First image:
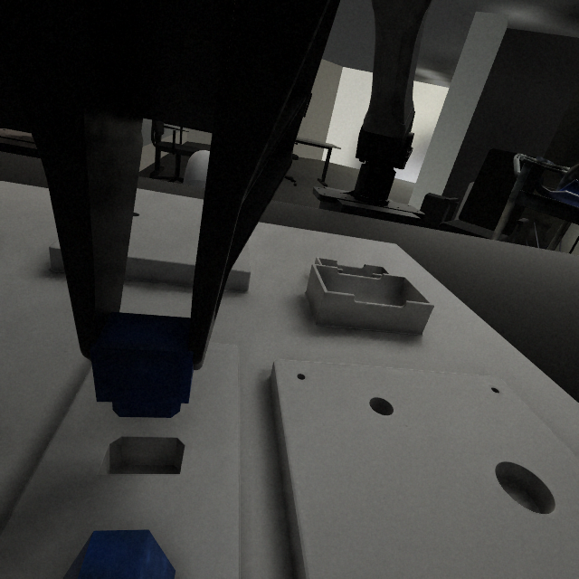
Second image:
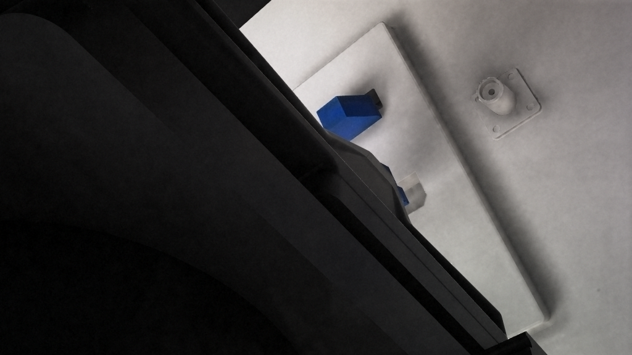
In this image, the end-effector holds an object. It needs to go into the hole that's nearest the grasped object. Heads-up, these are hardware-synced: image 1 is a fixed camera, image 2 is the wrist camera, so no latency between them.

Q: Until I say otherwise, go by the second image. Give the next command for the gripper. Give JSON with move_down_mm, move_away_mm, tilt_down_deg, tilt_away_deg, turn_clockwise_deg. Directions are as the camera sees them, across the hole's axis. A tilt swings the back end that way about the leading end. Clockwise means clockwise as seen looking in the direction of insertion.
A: {"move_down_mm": -2.7, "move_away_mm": 2.8, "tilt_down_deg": 5, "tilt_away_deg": -4, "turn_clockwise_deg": 1}
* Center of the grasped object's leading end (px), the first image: (148, 405)
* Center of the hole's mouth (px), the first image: (144, 454)
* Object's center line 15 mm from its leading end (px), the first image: (148, 364)
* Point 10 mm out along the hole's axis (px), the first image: (145, 428)
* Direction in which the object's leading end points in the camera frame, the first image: [-0.21, 0.82, 0.53]
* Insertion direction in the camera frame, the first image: [-0.20, 0.88, 0.43]
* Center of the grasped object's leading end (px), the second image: (383, 206)
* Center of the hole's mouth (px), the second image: (397, 201)
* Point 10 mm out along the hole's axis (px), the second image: (384, 198)
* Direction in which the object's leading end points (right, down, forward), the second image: [0.59, 0.24, 0.77]
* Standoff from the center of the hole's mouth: 14.5 mm
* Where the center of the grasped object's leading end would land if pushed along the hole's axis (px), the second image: (403, 210)
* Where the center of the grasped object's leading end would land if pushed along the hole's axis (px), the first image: (147, 442)
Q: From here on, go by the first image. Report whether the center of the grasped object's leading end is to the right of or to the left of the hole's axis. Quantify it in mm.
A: 0.4 mm right
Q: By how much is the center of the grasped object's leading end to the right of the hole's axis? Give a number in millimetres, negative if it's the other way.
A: 0.4
